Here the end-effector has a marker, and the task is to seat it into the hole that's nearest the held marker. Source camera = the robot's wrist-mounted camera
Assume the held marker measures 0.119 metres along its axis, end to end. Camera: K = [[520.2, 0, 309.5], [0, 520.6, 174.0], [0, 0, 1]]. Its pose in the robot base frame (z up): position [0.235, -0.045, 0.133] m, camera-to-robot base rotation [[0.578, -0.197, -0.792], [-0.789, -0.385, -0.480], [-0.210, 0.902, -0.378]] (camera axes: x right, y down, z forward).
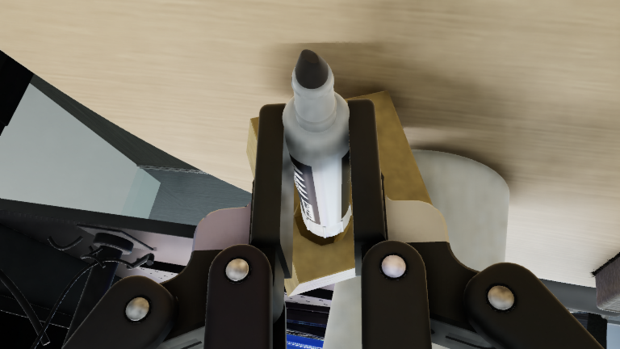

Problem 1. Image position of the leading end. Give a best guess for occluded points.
(326, 213)

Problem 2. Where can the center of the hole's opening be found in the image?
(322, 217)

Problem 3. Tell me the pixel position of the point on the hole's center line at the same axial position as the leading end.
(325, 212)

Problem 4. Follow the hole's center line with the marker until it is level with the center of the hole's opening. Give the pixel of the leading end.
(323, 218)

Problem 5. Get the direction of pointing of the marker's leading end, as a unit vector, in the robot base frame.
[-0.78, -0.62, -0.09]

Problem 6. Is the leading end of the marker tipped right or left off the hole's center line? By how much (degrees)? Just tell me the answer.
12° right

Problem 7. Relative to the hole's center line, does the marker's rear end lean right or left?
left

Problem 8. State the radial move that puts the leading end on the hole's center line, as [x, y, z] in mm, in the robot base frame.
[-0.1, 0.3, -0.4]

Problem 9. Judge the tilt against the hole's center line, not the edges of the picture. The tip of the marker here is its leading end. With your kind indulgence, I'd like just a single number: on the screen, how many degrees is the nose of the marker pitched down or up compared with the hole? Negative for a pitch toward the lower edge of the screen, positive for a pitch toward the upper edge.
+2°

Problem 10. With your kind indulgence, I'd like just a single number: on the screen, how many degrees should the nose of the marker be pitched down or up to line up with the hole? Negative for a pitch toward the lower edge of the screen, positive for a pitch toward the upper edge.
-2°

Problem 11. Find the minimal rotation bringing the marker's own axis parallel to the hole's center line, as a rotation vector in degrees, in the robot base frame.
[-2, 4, -11]

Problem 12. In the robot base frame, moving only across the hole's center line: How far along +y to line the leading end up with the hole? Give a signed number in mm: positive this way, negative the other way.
+0.3
